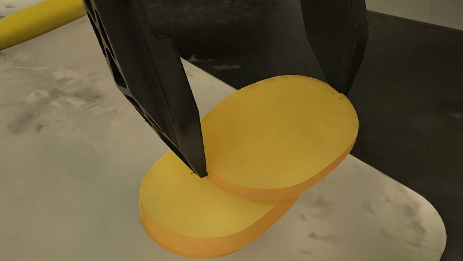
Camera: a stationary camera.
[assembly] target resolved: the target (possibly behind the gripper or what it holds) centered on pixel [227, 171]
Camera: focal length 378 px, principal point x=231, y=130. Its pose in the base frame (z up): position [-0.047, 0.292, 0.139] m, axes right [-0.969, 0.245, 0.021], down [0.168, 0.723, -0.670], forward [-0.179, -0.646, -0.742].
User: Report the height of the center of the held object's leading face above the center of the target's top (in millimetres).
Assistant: 5

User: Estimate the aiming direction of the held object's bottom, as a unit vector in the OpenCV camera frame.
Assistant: [-0.04, 0.67, 0.74]

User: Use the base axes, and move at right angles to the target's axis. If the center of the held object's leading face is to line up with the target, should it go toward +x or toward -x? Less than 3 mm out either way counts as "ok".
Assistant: +x

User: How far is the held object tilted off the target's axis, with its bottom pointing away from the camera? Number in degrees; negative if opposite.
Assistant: 0

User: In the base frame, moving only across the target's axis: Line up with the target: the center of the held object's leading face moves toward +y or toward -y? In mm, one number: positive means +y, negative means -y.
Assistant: 9

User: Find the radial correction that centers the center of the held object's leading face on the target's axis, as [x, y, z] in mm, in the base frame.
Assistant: [23.7, 8.9, 0.0]

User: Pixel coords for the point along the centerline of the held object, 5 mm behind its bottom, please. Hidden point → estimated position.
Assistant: x=279, y=127

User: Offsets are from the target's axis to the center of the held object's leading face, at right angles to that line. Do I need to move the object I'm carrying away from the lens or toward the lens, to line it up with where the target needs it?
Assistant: I need to move it toward the lens.

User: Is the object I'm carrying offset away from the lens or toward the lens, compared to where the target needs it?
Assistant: It's offset away from the lens.

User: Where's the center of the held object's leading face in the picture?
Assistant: x=278, y=135

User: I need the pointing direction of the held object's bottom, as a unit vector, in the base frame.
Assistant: [0.02, 0.00, -1.00]

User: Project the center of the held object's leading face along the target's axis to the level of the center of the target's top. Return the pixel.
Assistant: x=276, y=143

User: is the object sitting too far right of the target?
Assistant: yes

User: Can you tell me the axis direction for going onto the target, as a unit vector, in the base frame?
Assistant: [0.00, 0.00, -1.00]
